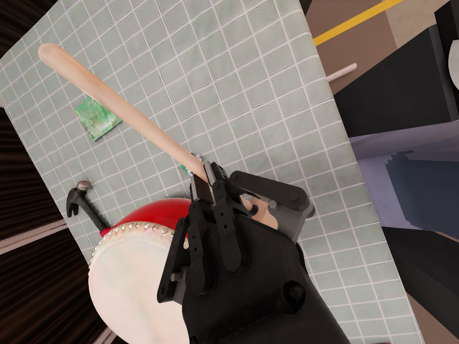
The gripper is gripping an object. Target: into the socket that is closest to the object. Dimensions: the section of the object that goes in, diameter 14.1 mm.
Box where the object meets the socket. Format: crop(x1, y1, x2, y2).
crop(200, 160, 300, 260)
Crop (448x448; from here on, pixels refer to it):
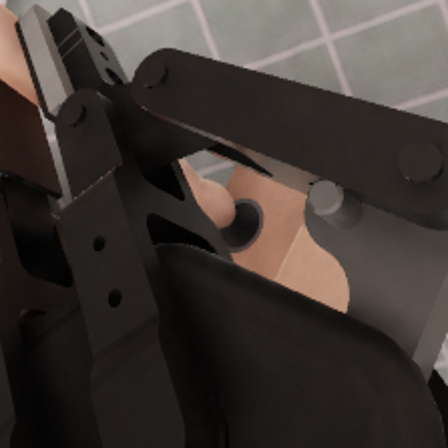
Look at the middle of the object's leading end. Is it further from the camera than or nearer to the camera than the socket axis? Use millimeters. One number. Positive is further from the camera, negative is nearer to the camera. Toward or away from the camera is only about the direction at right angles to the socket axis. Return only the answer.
4
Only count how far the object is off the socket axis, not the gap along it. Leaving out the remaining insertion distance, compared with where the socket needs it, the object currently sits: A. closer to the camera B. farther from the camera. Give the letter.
B
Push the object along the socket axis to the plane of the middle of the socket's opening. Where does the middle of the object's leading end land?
(231, 220)
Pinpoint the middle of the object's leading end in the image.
(228, 218)
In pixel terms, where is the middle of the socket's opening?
(239, 224)
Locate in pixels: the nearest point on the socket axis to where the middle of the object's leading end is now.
(236, 222)
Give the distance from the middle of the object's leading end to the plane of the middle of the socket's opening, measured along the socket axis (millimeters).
2
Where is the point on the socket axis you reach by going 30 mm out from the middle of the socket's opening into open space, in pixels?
(182, 182)
